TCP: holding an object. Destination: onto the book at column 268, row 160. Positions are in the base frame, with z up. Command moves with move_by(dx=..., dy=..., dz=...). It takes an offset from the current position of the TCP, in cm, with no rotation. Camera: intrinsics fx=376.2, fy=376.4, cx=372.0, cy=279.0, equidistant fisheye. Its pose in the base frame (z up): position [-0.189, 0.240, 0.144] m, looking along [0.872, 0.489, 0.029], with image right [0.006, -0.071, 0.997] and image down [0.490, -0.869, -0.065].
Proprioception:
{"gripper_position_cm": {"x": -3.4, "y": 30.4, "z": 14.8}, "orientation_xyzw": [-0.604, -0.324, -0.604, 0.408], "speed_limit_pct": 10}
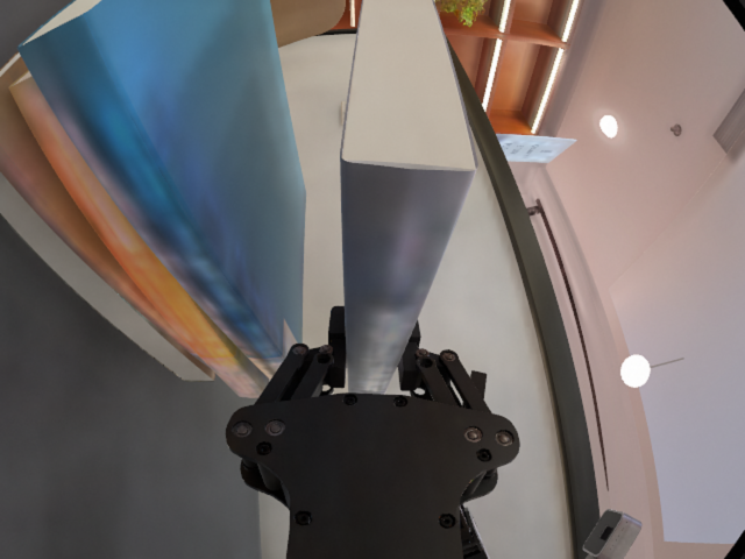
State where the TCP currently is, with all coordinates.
{"x": -3.4, "y": 30.4, "z": 14.8}

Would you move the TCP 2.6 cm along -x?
move_by(dx=-2.6, dy=0.0, dz=0.0)

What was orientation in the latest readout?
[-0.604, -0.324, -0.604, 0.408]
